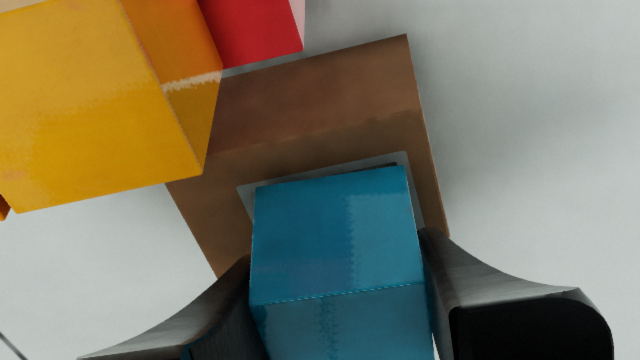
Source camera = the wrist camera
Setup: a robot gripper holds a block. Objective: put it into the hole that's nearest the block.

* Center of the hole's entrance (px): (340, 229)
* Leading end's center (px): (340, 226)
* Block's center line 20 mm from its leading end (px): (344, 282)
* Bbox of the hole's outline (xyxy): [249, 161, 423, 287]
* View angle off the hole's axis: 45°
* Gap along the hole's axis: 2.5 mm
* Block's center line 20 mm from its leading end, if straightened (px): (342, 281)
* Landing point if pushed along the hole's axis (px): (340, 220)
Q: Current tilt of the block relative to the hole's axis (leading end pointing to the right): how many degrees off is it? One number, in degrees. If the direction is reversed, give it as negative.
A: -1
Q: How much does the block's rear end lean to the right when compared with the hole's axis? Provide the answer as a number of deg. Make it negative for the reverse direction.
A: 1
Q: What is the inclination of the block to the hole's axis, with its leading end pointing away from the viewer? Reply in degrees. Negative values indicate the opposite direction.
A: -1
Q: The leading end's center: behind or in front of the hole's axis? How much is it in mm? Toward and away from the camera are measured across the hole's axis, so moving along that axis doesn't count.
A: In front, 3.5 mm
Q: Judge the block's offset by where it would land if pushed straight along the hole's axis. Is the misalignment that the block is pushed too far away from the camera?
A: No
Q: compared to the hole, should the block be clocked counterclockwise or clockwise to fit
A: counterclockwise
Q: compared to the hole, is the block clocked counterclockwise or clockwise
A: clockwise
